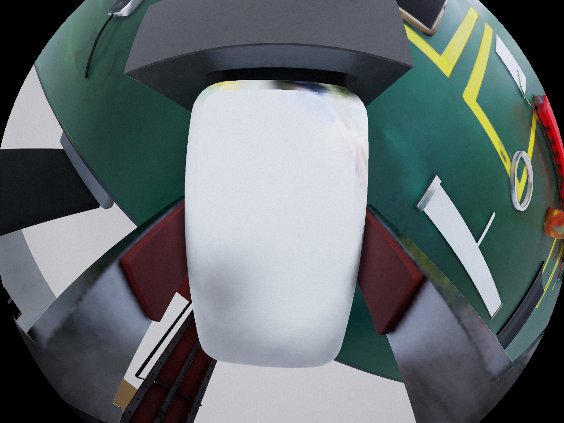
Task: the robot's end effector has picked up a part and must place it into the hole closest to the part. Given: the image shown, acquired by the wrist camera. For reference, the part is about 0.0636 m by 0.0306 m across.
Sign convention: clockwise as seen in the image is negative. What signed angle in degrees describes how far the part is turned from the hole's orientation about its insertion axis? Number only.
-2

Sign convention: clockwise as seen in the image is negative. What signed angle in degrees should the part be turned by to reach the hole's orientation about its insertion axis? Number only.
2

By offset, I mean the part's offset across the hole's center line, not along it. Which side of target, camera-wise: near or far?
Near.

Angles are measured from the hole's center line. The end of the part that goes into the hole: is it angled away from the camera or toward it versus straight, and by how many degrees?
Away from the camera, 4°

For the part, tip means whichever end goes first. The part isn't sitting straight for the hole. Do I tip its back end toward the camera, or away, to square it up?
Away

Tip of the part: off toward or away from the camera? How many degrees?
Away, 4°
